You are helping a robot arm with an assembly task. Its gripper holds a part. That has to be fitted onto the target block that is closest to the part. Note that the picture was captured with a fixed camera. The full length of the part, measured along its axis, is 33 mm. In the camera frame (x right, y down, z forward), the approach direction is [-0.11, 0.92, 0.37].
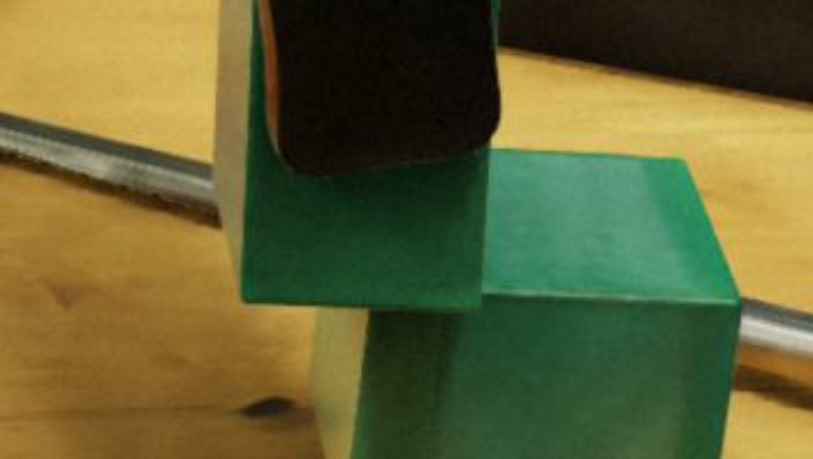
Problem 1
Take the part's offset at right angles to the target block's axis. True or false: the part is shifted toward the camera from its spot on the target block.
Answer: True

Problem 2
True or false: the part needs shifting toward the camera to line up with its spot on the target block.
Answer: False

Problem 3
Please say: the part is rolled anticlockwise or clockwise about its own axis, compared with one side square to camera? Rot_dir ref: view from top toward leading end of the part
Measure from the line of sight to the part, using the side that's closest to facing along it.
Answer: anticlockwise

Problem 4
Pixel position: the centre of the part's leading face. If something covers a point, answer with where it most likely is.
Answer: [342, 249]

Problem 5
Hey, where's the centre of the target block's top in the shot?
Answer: [535, 215]

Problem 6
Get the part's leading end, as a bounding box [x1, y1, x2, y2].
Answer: [210, 185, 480, 316]

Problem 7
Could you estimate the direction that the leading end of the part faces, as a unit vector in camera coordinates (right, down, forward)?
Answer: [-0.12, 0.92, 0.37]

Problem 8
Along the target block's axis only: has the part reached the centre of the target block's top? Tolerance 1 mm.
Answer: yes

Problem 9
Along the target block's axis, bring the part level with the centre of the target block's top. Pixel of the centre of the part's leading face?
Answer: [342, 253]

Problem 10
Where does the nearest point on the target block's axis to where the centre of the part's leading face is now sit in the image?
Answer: [536, 211]

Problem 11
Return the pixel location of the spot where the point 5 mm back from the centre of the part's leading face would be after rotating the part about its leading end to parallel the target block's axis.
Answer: [346, 202]
